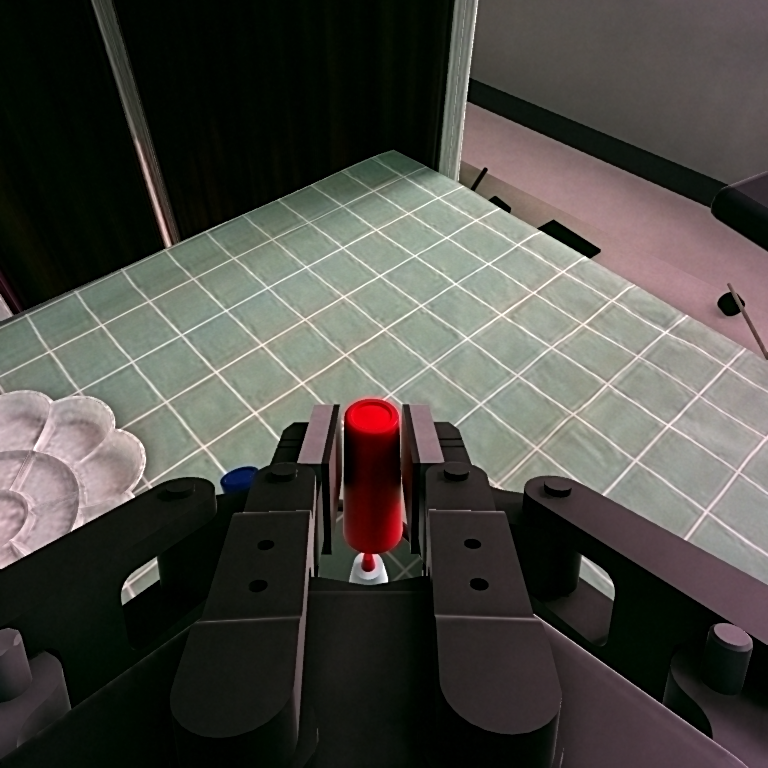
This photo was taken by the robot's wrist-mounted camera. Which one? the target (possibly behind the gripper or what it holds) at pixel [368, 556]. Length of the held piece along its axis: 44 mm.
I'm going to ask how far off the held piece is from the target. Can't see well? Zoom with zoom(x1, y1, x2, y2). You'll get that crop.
zoom(300, 460, 460, 620)
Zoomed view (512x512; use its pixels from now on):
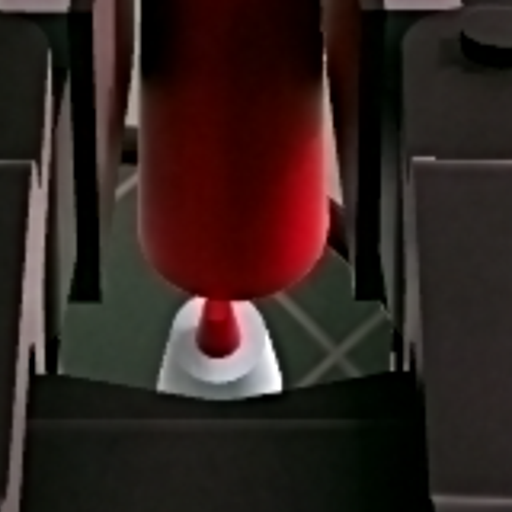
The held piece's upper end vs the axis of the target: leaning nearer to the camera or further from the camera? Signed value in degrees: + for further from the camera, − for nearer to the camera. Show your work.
If it were straight, the held piece would be seen about 27° from end-on
It's seen about 38° from end-on
Its upper end leans 38 - 27 = 11° further from the camera, so its lower end points nearer to the camera
Answer: 11
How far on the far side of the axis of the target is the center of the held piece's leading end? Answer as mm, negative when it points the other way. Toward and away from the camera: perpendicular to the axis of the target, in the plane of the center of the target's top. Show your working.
Lower end at (232, 222), target at (217, 307)
Gap along the axis ≈ 26.9 mm
Pushed straight on, it lands at (234, 345)
Its miss has a component of 38.2 px nearer to the camera
Scale that way ≈ 9.41 px/mm
Offset = 38.2 / 9.41 = 4.1 mm
Answer: -4.1
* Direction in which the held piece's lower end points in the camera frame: [-0.01, 0.78, 0.63]
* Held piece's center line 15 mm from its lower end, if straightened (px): (231, 140)
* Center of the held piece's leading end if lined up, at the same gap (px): (214, 182)
